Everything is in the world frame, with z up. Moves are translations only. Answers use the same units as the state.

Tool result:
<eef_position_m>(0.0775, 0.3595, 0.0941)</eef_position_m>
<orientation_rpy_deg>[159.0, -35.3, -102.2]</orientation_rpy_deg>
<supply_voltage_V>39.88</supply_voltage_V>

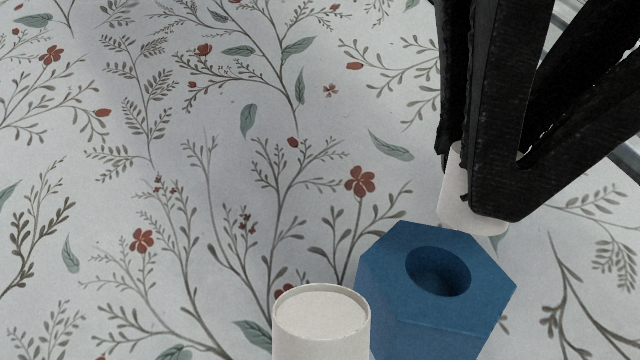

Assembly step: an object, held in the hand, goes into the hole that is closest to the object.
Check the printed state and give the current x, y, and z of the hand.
(0.0775, 0.3595, 0.0941)
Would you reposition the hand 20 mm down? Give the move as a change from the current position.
(0.0000, 0.0000, -0.0200)
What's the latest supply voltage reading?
39.88 V
